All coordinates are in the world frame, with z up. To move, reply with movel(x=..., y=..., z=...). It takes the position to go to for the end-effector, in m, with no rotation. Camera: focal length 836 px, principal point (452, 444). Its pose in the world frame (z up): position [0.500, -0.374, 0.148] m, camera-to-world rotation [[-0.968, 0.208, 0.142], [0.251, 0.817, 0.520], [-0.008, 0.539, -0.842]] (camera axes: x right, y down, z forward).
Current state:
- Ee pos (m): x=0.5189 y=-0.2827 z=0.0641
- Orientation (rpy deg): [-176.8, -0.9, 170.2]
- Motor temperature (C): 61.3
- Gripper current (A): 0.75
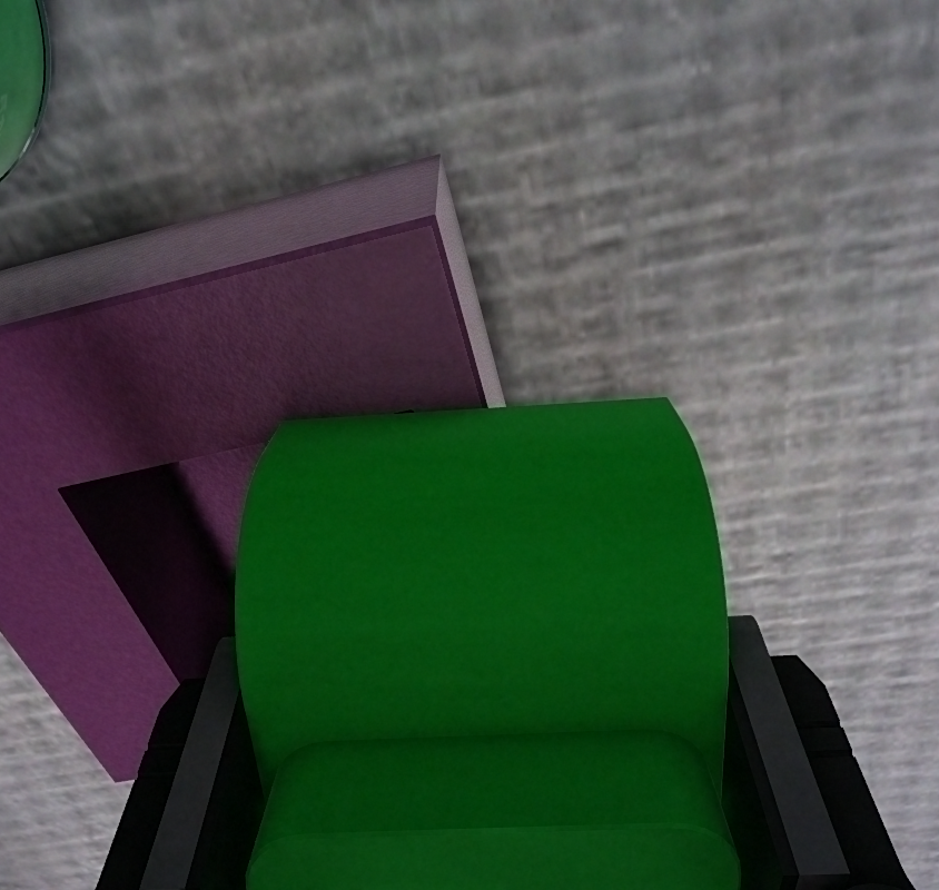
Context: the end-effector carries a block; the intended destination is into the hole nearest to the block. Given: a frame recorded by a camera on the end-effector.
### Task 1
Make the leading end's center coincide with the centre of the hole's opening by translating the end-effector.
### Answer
movel(x=0.5541, y=-0.2828, z=0.0583)

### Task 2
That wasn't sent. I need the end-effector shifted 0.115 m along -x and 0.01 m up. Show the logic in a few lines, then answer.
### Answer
Now at x=0.5189 y=-0.2827 z=0.0641
Move by x=-0.1150 y=0.0000 z=0.0100
x: 0.5189 - 0.1150 = 0.4039
y: -0.2827 + 0.0000 = -0.2827
z: 0.0641 + 0.0100 = 0.0741
Answer: movel(x=0.4039, y=-0.2827, z=0.0741)
